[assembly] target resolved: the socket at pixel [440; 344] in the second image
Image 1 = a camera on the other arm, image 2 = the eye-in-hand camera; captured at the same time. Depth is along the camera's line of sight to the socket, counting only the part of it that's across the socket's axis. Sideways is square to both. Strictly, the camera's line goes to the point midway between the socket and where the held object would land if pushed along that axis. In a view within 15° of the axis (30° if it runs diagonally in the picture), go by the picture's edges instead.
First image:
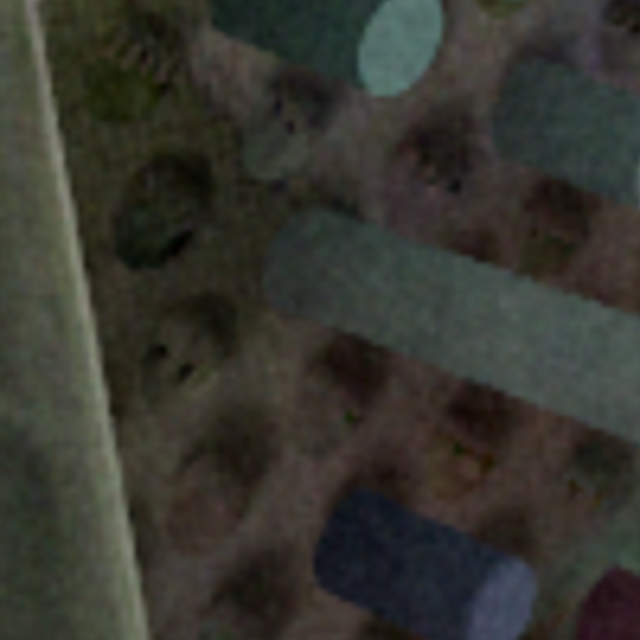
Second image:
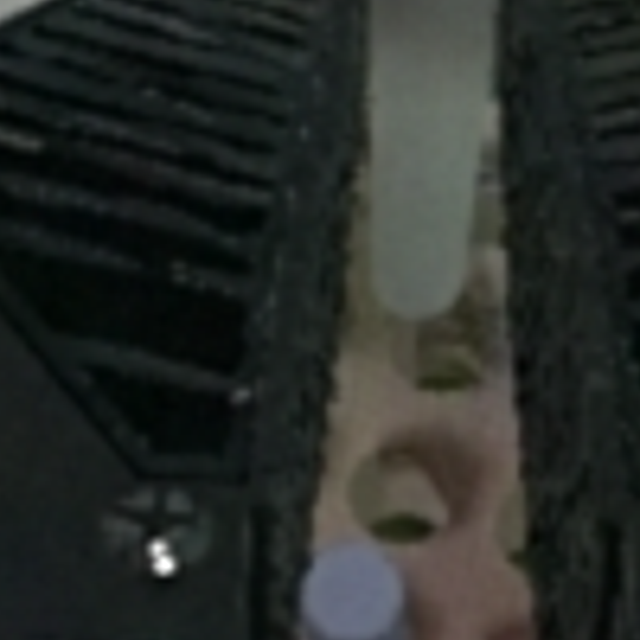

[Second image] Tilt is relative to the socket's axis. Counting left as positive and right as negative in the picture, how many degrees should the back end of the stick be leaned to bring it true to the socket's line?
2°
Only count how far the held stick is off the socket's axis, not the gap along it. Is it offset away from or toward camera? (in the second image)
Away
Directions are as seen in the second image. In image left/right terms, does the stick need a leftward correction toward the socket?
No
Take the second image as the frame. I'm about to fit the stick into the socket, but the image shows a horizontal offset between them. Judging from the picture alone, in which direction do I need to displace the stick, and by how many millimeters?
Right, 2 mm.
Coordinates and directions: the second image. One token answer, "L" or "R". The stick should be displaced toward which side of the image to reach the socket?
R
